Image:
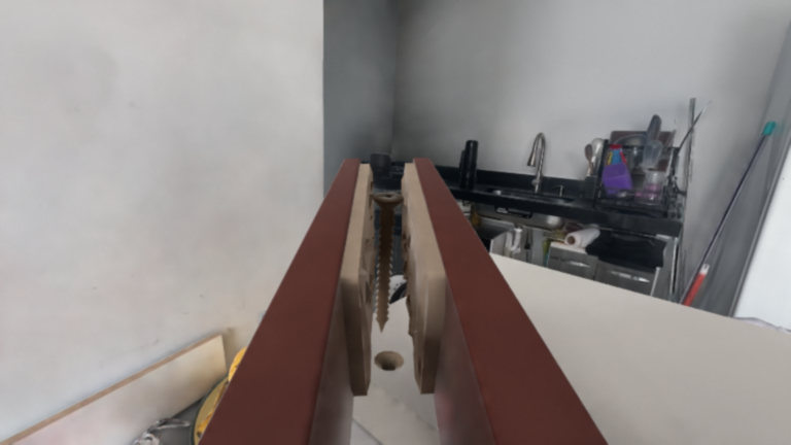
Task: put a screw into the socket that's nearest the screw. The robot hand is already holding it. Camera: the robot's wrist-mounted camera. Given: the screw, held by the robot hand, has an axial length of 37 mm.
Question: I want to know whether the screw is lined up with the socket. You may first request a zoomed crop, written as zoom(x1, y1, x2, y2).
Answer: zoom(240, 180, 450, 390)
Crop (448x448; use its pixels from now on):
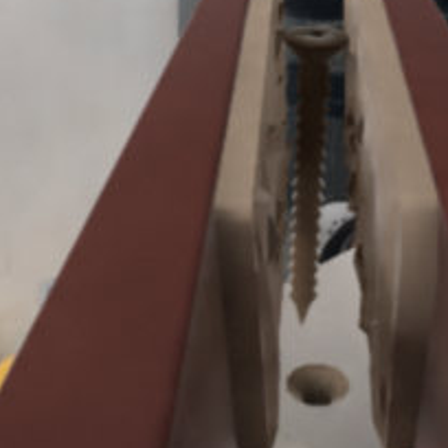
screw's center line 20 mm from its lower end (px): [308, 178]
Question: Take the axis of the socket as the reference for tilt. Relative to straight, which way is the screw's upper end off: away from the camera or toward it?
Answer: Its upper end is off toward the camera.
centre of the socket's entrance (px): [317, 383]
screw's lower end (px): [301, 326]
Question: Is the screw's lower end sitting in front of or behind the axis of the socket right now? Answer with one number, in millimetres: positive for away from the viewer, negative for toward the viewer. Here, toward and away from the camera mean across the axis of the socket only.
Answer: +1.7
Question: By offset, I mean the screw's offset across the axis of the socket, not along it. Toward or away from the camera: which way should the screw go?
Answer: Toward the camera
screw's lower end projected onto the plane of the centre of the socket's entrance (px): [299, 373]
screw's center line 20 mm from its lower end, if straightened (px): [308, 171]
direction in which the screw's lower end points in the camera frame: [-0.06, 0.94, 0.33]
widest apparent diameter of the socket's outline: 53 px
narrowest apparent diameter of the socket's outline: 36 px
